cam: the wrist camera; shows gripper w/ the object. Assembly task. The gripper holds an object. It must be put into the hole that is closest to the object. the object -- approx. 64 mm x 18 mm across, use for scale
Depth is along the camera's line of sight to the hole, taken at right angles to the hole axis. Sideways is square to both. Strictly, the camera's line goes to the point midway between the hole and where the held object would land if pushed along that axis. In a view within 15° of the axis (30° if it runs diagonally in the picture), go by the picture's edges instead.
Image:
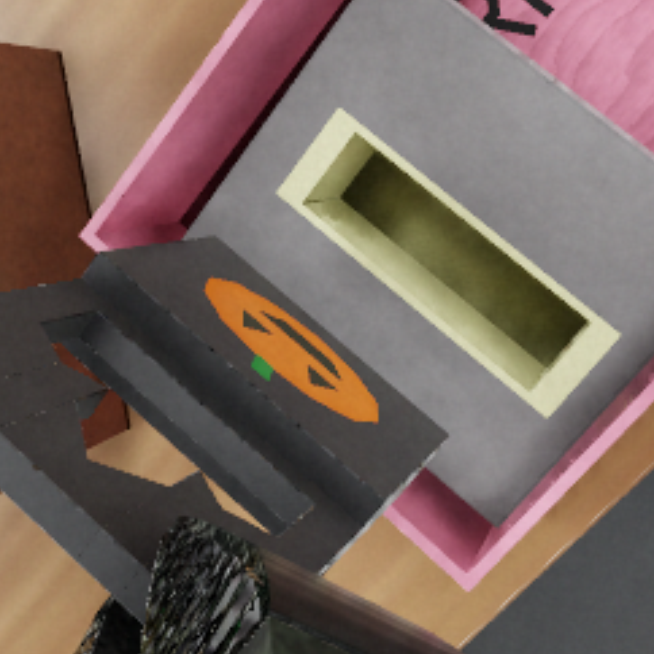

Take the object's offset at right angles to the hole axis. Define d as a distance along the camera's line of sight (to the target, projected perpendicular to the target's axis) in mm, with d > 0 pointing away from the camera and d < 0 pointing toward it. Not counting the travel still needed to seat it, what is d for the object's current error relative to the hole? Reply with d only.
29.5

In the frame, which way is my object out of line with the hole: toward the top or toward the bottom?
bottom

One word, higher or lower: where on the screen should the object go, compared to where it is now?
higher

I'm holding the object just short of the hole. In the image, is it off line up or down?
down
